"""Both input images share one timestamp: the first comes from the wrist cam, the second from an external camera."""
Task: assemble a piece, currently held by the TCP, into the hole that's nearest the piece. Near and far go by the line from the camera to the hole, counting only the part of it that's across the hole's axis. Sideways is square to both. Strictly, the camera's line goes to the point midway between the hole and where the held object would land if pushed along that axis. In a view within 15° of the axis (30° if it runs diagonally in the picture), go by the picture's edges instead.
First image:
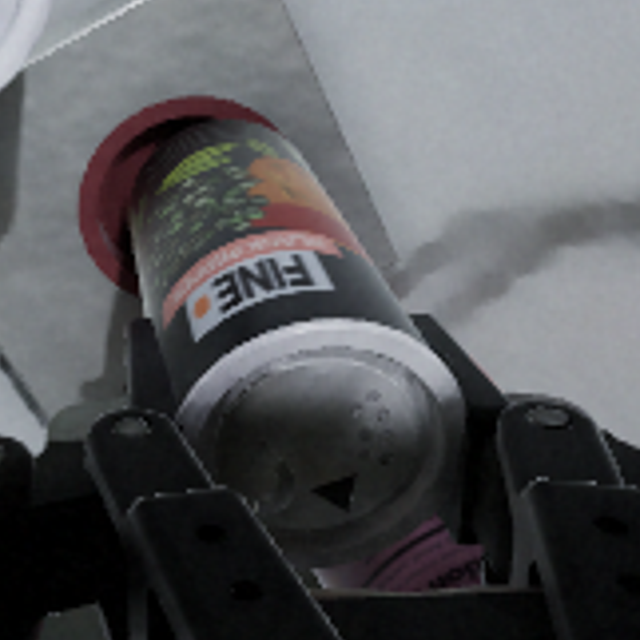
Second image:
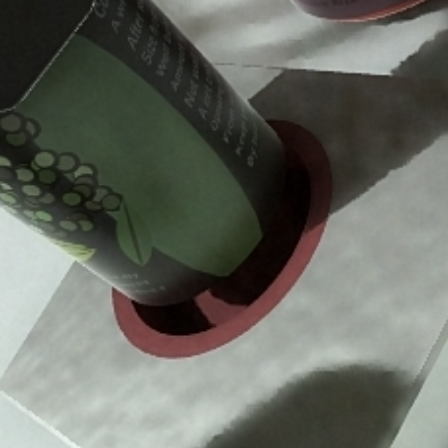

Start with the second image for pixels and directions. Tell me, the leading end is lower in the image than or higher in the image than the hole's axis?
higher

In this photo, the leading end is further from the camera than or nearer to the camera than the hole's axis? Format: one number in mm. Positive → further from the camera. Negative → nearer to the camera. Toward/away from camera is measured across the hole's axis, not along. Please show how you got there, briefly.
The second image: leading end at (194, 207), hole at (214, 232)
The first image: leading end at (221, 208), hole at (191, 206)
Let g be the gap along the axis, d the offset away from the second image's camera, and s the offset downward in the second image
s ≈ -1.1 mm
In the second image it looks 5.9 mm out along the axis: 0.79 g + 0.61 d = 5.9
In the first image it looks 6.0 mm across the axis (right is positive): 0.99 d + 0.16 s = 6.0
Solving: g = 2.7 mm, d = 6.2 mm
Final answer: 6.2

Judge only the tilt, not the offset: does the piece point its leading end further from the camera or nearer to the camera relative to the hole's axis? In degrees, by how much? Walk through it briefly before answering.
If it were straight, the piece would be seen about 55° from end-on
It's seen about 53° from end-on
Its tail end leans 55 - 53 = 2° nearer to the camera, so its leading end points further from the camera
Final answer: further, 2°
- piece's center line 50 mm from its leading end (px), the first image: (266, 322)
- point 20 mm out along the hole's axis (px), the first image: (206, 244)
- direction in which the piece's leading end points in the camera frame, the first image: [-0.06, -0.43, 0.90]
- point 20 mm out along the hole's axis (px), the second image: (142, 171)
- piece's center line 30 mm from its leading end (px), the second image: (83, 112)
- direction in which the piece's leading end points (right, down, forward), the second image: [0.56, 0.47, 0.68]
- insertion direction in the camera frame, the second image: [0.58, 0.48, 0.65]
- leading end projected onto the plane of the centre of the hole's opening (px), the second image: (202, 215)
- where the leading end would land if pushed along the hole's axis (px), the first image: (219, 204)

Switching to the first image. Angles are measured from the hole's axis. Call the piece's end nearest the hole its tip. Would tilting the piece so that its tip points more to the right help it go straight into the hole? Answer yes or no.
no

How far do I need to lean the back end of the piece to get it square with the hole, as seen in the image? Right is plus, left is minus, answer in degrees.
2°

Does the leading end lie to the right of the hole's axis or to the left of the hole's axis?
right

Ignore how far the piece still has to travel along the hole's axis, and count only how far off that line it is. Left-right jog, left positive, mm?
6.0 mm
